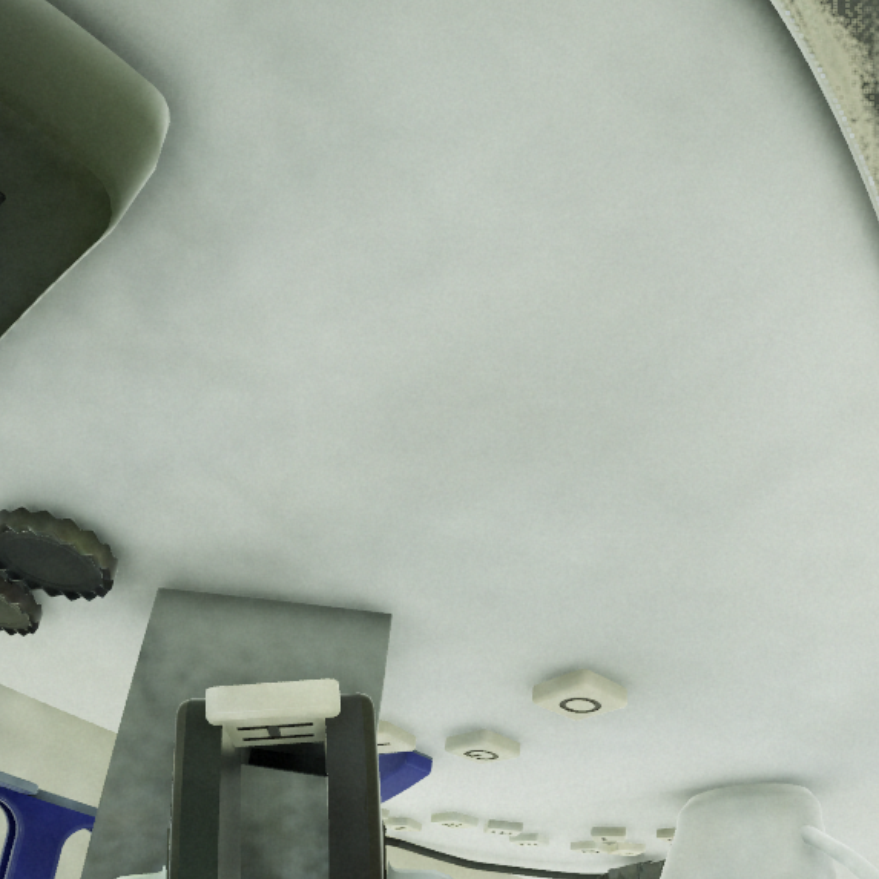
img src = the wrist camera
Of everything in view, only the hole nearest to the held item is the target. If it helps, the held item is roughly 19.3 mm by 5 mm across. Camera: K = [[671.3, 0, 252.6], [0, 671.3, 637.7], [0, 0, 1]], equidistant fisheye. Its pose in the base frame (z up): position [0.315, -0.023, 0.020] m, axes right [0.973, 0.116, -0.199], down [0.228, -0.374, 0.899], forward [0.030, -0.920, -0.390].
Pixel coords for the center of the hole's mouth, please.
(289, 754)

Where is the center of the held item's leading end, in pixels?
(279, 731)

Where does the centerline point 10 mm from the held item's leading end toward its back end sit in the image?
(275, 715)

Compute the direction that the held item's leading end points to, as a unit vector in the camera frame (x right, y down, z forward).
[0.10, 0.37, 0.93]

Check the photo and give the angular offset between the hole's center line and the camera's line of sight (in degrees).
16

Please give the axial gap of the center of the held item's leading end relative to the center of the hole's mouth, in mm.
26.7

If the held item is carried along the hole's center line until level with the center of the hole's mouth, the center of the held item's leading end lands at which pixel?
(293, 769)

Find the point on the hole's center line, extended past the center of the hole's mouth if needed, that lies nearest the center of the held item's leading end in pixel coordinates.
(274, 714)

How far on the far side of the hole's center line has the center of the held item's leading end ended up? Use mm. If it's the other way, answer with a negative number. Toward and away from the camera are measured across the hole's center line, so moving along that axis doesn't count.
-3.2

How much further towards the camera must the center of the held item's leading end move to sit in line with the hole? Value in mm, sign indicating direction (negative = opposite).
-3.2

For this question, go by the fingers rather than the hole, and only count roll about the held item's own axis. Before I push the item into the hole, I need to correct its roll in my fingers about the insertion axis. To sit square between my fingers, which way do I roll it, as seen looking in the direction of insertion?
Clockwise

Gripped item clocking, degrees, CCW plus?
+2°

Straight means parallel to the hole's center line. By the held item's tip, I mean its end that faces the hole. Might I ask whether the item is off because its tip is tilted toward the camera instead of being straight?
No

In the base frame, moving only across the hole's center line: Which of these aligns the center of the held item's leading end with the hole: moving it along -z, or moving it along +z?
-z

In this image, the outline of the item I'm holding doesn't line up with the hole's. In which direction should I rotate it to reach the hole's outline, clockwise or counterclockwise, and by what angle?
Clockwise, 13°.

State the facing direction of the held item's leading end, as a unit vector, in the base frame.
[0.21, -0.98, -0.05]

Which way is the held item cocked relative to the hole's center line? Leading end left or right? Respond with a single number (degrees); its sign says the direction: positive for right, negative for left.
-1

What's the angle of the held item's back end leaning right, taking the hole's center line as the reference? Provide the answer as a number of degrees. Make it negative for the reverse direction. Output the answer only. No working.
+1

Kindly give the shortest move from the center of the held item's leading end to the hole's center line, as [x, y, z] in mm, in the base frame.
[-1.3, -0.4, -2.8]
